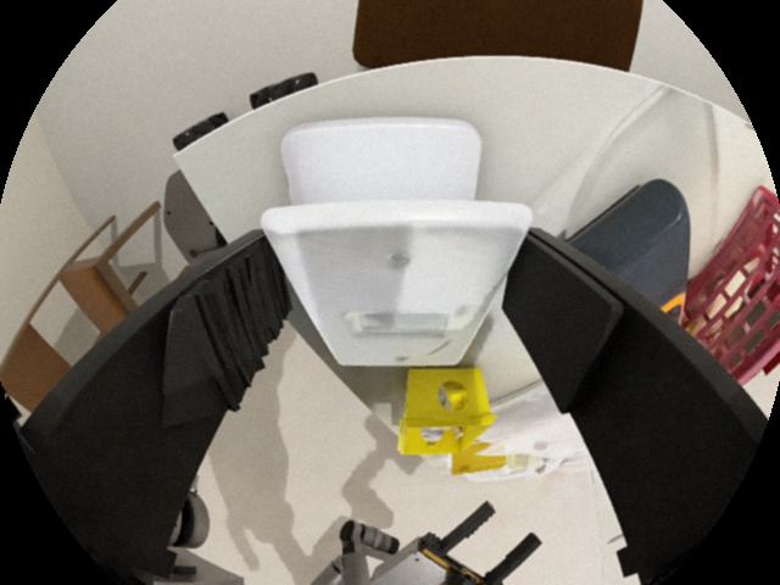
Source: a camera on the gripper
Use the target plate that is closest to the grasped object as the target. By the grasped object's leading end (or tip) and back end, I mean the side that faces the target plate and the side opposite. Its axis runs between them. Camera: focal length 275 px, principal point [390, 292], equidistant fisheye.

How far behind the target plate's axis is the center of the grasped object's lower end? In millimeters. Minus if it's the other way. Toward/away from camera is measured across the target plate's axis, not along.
10.2
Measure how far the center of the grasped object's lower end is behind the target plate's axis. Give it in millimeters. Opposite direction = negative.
10.2
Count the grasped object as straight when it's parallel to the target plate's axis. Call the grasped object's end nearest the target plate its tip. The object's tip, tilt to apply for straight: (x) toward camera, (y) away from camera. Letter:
y
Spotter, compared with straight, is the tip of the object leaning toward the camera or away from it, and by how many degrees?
Toward the camera, 11°
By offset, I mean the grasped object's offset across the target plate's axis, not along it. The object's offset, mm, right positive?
6.2 mm
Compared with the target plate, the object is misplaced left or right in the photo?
Right
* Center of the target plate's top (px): [384, 264]
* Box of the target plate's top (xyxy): [275, 127, 485, 343]
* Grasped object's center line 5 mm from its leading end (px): [398, 323]
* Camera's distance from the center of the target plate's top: 11.4 cm
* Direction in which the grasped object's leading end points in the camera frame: [0.00, -0.84, 0.55]
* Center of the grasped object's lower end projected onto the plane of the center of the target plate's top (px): [398, 282]
